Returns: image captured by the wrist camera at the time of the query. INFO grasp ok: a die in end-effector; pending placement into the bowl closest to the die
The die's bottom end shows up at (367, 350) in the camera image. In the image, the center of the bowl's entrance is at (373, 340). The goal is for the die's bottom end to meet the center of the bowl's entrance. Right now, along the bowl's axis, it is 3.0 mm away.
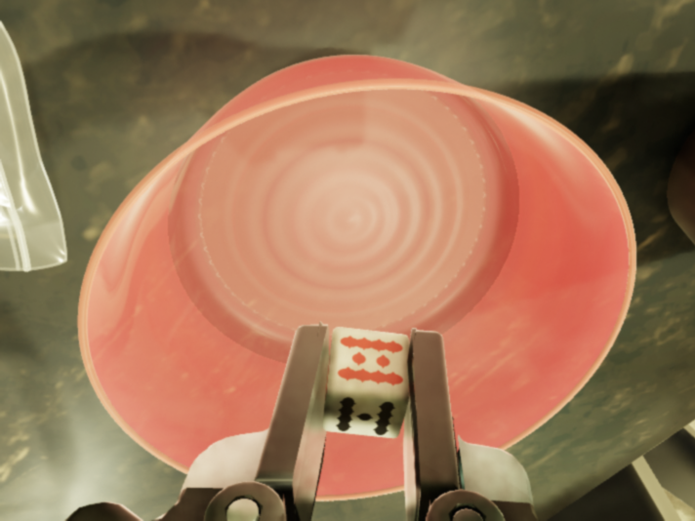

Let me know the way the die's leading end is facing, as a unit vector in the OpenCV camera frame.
[0.04, -0.69, 0.72]
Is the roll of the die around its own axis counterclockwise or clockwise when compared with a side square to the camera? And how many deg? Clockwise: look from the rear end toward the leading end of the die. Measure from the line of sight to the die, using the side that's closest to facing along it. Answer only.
clockwise, 5 degrees
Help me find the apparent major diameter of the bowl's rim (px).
551 px
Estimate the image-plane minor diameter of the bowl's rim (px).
397 px
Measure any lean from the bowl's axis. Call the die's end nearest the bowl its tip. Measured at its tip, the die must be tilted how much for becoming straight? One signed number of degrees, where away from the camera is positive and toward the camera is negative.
+6°
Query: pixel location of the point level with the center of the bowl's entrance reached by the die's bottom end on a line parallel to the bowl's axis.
(365, 341)
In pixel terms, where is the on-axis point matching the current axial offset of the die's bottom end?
(375, 350)
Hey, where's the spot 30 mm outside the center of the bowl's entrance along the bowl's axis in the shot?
(400, 457)
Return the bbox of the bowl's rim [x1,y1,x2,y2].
[85, 89, 630, 497]
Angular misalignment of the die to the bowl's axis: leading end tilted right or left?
right
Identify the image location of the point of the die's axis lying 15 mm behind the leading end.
(363, 413)
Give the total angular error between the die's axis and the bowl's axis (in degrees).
14 degrees
